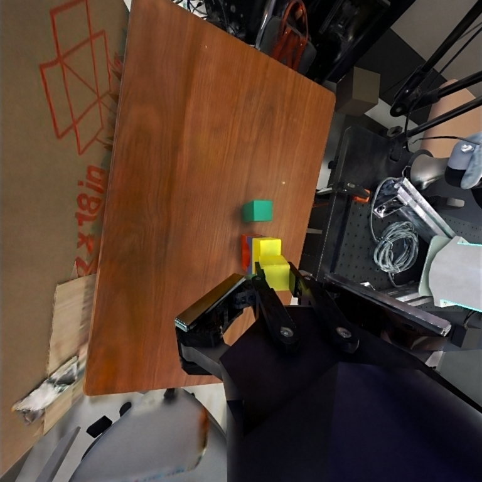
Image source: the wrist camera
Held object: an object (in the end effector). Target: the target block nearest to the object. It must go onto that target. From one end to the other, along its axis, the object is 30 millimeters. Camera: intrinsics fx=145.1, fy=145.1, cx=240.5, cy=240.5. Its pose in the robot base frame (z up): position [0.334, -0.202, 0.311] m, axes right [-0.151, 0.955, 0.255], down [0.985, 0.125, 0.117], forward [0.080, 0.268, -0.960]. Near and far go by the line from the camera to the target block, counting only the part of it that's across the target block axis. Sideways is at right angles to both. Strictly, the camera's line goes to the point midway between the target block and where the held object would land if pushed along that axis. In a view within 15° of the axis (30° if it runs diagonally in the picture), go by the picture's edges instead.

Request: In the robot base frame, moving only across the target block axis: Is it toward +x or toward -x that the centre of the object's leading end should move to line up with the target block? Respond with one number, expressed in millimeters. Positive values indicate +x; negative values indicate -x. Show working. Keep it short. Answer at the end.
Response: Move toward the bottom of the picture ≈ -3.5 mm, along [0.92, -0.40, 0.00]
Move further from the camera ≈ 2.6 mm, along [0.40, 0.92, 0.00]
x: -3.5 × 0.92 + 2.6 × 0.4 = -2.2 mm
Answer: -2.2
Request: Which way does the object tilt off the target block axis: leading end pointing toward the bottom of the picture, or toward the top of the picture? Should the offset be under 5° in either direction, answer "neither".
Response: up
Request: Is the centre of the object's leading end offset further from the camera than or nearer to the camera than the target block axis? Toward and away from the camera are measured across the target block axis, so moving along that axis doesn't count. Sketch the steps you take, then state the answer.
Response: Leading end at (270, 266), target block at (270, 263)
Gap along the axis ≈ 7.6 mm
Pushed straight on, it lands at (267, 264)
Its miss has a component of 1.9 px nearer to the camera
Scale that way ≈ 0.71 px/mm
Offset = 1.9 / 0.71 = 2.7 mm
Answer: nearer
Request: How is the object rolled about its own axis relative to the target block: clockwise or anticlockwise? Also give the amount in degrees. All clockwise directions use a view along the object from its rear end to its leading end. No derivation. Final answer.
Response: 4° anticlockwise
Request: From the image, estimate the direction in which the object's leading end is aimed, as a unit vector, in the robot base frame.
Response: [-0.15, 0.25, -0.96]
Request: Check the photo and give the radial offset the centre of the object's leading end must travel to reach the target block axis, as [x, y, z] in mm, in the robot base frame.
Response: [-2.1, 3.8, 0.0]
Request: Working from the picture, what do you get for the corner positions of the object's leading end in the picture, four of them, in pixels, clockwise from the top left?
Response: (257, 256), (282, 254), (282, 276), (258, 278)
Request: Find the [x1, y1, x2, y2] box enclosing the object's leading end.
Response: [257, 254, 282, 278]
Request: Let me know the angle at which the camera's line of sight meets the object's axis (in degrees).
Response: 25
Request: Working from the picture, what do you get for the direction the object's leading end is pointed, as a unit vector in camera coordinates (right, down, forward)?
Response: [0.01, -0.22, 0.97]
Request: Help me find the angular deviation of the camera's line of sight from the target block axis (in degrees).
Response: 31
